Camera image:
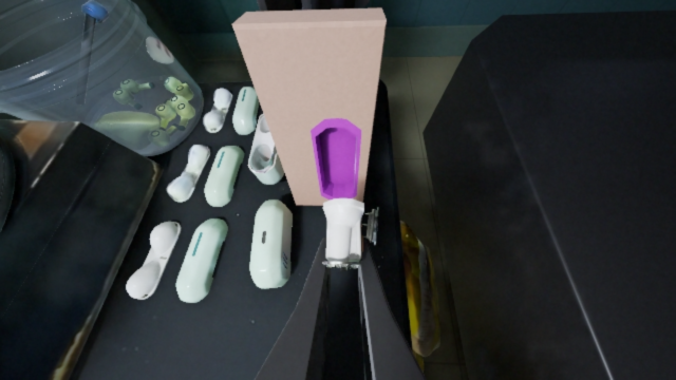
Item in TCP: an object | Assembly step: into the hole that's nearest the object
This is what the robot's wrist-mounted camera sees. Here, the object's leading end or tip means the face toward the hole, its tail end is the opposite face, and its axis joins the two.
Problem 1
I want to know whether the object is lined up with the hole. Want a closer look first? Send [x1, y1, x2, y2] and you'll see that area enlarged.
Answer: [240, 90, 500, 350]
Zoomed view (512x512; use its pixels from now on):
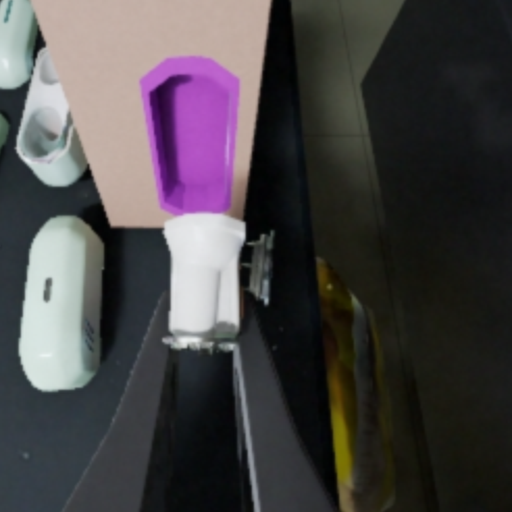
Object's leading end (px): [206, 248]
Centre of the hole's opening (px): [192, 156]
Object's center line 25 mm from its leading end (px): [206, 349]
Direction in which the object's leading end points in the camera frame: [0.02, -0.92, 0.39]
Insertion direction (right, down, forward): [0.03, -0.80, 0.60]
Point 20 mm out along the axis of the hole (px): [190, 207]
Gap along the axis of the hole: 33.2 mm
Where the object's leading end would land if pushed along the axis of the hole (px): [208, 157]
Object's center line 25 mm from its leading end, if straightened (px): [205, 345]
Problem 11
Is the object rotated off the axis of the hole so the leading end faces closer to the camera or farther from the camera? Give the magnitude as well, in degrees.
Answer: Closer, 14°
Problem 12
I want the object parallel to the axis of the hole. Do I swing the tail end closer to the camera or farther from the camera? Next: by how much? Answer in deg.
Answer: Closer, 14°
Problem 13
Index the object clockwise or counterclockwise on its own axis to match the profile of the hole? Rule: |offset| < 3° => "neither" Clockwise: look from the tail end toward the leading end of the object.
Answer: neither
